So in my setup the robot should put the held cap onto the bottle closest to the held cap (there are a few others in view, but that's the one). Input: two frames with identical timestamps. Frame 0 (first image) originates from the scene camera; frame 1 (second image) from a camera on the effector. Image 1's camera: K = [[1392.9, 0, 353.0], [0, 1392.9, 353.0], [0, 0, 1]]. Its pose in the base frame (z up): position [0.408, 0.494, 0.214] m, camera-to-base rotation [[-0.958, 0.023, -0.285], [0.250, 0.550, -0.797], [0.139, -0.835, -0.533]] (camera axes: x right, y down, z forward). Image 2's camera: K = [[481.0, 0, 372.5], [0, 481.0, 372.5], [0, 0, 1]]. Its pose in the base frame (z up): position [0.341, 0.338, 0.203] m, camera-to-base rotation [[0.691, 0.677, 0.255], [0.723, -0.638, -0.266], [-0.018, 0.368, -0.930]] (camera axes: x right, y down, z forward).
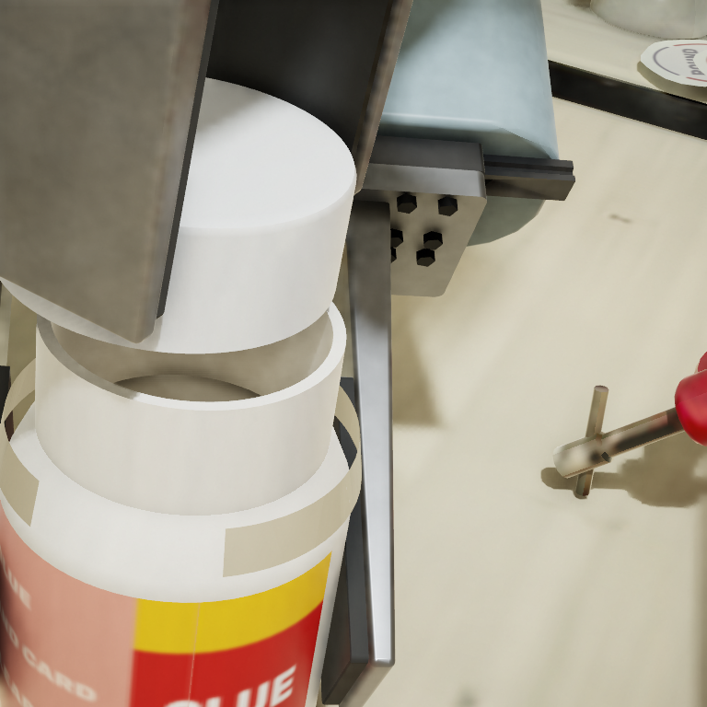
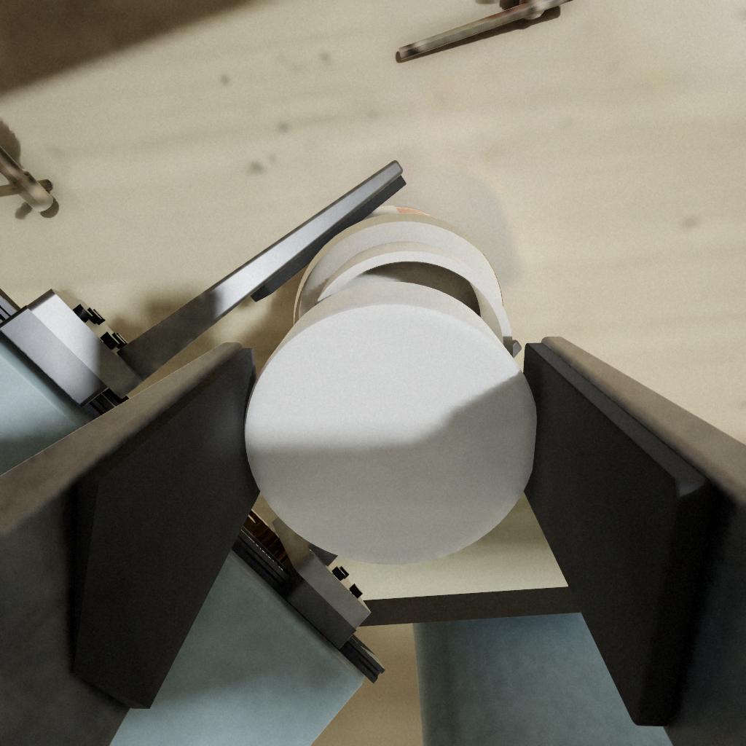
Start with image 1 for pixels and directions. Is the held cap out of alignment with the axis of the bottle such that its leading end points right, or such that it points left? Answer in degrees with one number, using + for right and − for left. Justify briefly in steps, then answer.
Leading end at (167, 257)
10 mm back along its center line: (173, 199)
If it were straight, that would be at (171, 199)
The difference has a component of 2.1 px right
At about 6.78 px/mm, that's 2.1 / 6.78 = 0.3 mm
Its rear end leans asin(0.3 / 10) = 2° that way, so its leading end points left
So: -2
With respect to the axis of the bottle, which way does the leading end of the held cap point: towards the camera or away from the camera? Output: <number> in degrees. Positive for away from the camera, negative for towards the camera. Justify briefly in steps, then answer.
Leading end at (167, 257)
10 mm back along its center line: (173, 199)
If it were straight, that would be at (171, 199)
The difference has a component of 0.1 px towards the camera
At about 3.05 px/mm, that's 0.1 / 3.05 = 0.0 mm
Its rear end leans asin(0.0 / 10) = 0° that way
So: 0
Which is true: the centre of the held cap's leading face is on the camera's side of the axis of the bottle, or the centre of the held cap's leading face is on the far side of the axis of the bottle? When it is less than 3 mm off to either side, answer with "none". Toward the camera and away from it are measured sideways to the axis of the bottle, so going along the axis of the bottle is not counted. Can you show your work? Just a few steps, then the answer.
Image 1: leading end at (167, 257), bottle at (194, 318)
Image 2: leading end at (389, 404), bottle at (406, 359)
Let g be the gap along the axis, d the offset away from image 1's camera, and s the offset to the right in image 1
s ≈ -4.9 mm
In image 1 it looks 8.8 mm out along the axis: 0.85 g + 0.52 d + 0.01 s = 8.8
In image 2 it looks -4.9 mm across the axis (right is positive): -0.92 d - 0.4 s = -4.9
Solving: g = 5.8 mm, d = 7.5 mm
So: far side
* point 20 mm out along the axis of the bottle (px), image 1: (205, 199)
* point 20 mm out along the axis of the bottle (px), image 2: (411, 397)
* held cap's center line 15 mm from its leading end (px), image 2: (390, 436)
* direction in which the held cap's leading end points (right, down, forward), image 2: [0.03, -0.34, 0.94]
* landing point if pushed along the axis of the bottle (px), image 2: (389, 393)
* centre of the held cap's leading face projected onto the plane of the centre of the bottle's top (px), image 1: (164, 290)
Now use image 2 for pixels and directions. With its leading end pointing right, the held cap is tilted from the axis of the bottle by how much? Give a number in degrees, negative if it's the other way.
1
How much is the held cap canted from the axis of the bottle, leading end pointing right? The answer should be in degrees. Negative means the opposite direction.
1
